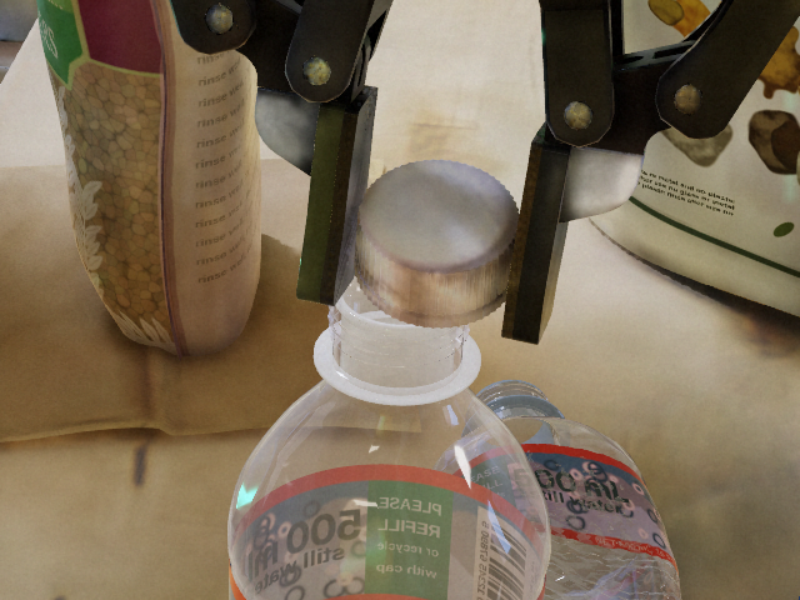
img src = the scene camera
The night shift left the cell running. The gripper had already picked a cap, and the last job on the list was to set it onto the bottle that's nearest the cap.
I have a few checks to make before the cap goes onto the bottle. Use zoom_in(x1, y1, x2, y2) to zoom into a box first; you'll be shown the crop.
zoom_in(230, 90, 560, 420)
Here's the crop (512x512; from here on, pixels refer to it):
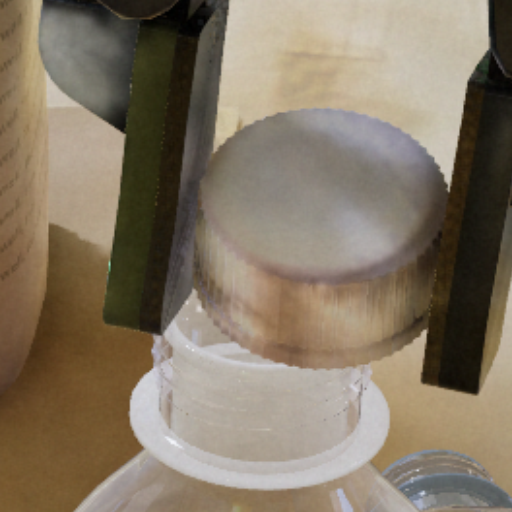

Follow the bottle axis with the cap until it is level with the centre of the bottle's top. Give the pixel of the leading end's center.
[316, 326]

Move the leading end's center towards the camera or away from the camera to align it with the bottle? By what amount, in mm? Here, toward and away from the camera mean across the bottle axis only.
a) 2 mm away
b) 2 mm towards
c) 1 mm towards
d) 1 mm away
a

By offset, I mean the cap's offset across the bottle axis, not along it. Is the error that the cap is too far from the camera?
No

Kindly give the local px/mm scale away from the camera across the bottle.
4.4

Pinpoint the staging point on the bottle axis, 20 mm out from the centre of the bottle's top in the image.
[270, 173]

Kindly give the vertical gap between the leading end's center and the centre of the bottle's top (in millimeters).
7

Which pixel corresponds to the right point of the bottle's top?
[367, 320]

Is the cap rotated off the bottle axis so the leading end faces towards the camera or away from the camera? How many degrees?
16° away

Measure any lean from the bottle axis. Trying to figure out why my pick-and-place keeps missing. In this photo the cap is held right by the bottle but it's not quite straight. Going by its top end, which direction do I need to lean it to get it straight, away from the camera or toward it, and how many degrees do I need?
Away from the camera, 16°

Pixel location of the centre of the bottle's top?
[264, 315]

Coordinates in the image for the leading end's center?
[319, 277]
